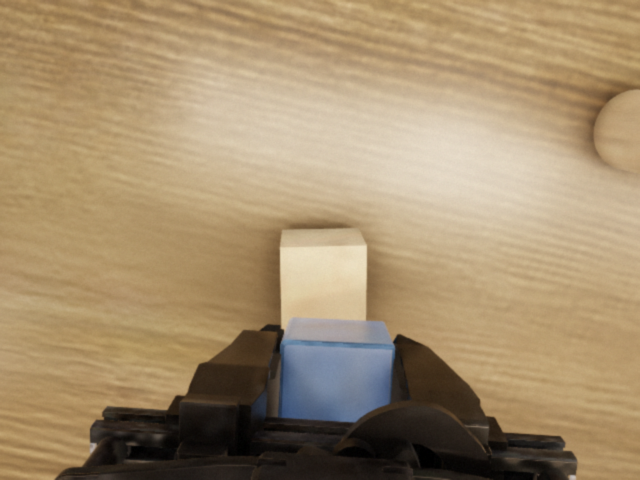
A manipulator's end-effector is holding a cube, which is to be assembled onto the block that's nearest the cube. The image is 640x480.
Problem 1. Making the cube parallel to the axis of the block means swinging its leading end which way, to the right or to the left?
left

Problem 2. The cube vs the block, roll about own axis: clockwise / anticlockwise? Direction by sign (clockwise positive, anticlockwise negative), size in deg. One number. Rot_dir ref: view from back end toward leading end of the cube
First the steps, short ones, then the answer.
Across its leading end, its midline runs from (286, 364) to (382, 369)
Matched to the block, that would run from (286, 367) to (382, 367)
So it's rolled about 3° clockwise
Answer: 3

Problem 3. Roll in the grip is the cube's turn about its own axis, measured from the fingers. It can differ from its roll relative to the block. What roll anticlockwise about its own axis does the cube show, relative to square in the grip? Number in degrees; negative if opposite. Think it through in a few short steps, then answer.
Across its leading end, its midline runs from (286, 364) to (382, 369)
Square in the fingers, that would run from (286, 364) to (382, 370)
So it's rolled about 1° anticlockwise
Answer: 1

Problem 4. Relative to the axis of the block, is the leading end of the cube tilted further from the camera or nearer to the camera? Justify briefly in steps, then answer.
Leading end at (334, 367)
20 mm back along its center line: (334, 387)
If it were straight, that would be at (339, 399)
The difference has a component of 11.2 px nearer to the camera
At about 3.36 px/mm, that's 11.2 / 3.36 = 3.3 mm
Its back end leans asin(3.3 / 20) = 9° that way, so its leading end points further from the camera
Answer: further

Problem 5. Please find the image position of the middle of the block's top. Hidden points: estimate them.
(323, 332)

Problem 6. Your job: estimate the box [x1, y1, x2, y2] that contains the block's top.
[279, 245, 367, 413]

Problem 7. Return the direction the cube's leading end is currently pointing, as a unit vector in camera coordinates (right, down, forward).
[0.02, -0.07, 1.00]

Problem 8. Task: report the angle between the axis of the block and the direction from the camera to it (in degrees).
22

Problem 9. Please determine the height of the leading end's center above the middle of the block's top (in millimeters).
27.3

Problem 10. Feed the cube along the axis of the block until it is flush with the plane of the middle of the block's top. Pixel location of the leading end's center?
(329, 333)
